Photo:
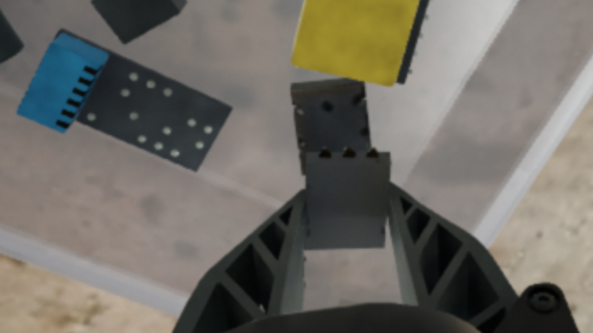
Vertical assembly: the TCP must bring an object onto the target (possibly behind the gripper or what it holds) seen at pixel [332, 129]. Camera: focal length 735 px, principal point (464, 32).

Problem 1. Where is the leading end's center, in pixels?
(346, 195)
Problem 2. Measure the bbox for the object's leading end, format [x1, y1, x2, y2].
[304, 151, 389, 237]
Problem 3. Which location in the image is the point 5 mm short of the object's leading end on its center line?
(346, 208)
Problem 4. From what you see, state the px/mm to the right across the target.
3.8
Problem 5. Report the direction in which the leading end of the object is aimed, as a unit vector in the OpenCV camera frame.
[-0.16, -0.43, 0.89]
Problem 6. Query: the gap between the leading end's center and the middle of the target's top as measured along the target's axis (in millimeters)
22.6
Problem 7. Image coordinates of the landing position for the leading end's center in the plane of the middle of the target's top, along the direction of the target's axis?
(345, 152)
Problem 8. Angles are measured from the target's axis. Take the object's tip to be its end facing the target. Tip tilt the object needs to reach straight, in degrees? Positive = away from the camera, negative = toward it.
+7°
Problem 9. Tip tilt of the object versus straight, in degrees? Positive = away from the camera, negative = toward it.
-7°
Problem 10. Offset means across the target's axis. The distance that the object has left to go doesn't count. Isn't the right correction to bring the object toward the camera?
Yes
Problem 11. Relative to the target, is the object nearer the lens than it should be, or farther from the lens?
Farther
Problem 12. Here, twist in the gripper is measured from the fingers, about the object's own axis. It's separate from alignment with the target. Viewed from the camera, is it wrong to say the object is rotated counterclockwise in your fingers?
Yes
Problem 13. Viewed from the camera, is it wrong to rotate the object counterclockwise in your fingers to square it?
No
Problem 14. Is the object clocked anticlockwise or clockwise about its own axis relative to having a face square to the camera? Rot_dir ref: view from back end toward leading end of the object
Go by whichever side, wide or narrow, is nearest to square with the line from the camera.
Clockwise
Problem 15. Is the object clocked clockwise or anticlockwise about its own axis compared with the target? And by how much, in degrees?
8° clockwise
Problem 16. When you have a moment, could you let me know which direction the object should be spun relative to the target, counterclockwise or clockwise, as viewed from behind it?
Counterclockwise
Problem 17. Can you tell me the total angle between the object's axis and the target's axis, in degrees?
7
